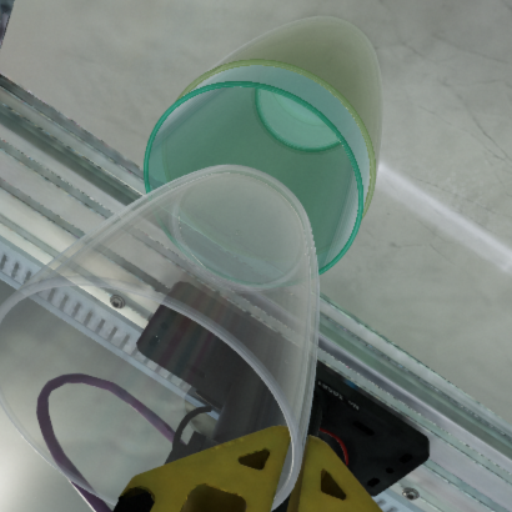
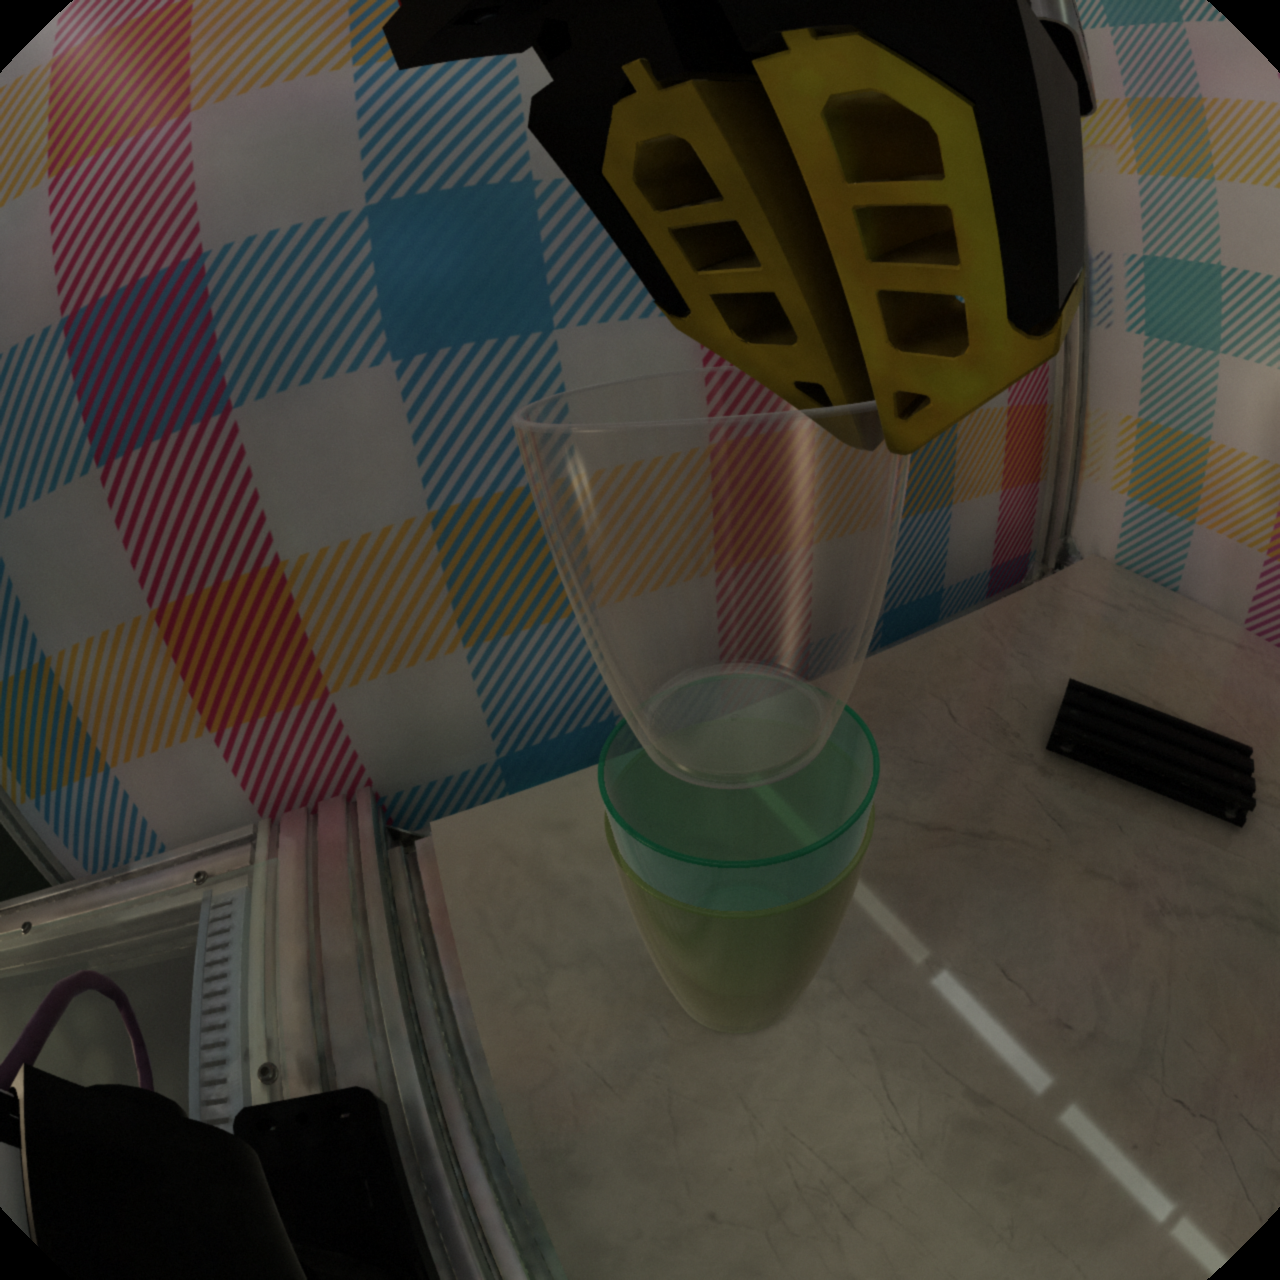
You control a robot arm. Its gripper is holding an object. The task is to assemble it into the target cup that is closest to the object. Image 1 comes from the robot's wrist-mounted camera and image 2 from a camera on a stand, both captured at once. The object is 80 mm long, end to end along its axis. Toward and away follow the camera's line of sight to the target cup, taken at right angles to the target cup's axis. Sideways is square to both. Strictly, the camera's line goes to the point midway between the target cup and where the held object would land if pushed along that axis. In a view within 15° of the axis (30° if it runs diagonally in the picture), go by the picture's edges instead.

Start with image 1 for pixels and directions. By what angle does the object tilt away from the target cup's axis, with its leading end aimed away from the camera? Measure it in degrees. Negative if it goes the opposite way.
-0.5

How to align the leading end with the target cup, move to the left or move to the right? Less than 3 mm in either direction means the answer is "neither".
left

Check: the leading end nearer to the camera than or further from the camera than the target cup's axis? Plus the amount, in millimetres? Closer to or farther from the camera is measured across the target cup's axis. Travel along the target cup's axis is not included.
further, 3.6 mm

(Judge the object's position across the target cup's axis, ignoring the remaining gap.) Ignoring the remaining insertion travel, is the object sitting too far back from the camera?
Yes.
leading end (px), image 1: [239, 230]
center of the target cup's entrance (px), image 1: [247, 193]
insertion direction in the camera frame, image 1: [0.32, -0.52, 0.79]
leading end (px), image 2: [734, 722]
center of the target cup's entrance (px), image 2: [738, 753]
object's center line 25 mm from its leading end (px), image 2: [730, 635]
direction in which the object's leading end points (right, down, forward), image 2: [0.13, 0.85, 0.51]
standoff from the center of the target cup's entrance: 15.5 mm
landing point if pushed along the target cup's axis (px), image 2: [736, 767]
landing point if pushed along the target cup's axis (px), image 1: [253, 207]

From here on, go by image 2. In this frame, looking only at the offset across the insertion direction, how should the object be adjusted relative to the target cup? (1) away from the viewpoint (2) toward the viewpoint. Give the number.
1

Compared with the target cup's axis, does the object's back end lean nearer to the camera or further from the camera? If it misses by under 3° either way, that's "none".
none
